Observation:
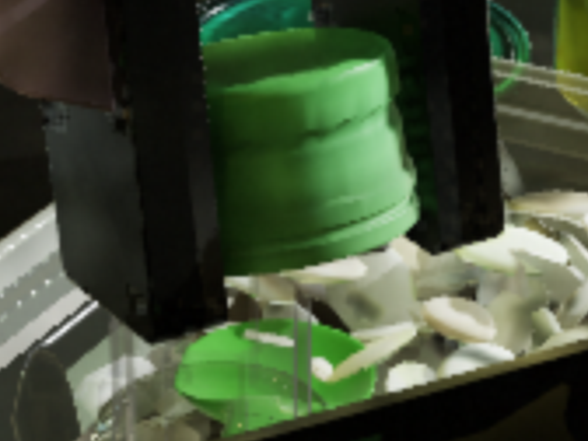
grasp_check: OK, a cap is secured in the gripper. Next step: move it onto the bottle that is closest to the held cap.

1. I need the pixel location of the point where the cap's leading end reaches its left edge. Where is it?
(158, 257)
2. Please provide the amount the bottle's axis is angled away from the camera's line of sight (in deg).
60°
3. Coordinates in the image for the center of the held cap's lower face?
(289, 235)
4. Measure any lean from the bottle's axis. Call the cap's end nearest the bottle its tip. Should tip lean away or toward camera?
away
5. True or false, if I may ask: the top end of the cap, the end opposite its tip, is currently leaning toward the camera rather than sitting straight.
False
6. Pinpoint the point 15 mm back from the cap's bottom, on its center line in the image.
(263, 84)
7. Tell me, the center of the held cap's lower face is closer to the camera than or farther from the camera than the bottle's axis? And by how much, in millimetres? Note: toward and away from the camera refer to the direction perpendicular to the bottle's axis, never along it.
closer, 3 mm
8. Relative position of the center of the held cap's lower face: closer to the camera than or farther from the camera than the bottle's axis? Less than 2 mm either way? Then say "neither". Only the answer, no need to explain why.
closer
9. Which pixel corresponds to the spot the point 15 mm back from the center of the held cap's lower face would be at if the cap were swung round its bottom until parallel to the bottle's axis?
(288, 93)
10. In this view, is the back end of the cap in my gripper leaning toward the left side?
Yes
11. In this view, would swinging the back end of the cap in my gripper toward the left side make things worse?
Yes
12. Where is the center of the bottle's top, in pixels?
(211, 309)
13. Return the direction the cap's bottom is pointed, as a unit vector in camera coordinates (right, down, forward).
[0.14, 0.96, 0.22]
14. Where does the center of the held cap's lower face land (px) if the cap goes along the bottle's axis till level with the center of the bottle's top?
(290, 321)
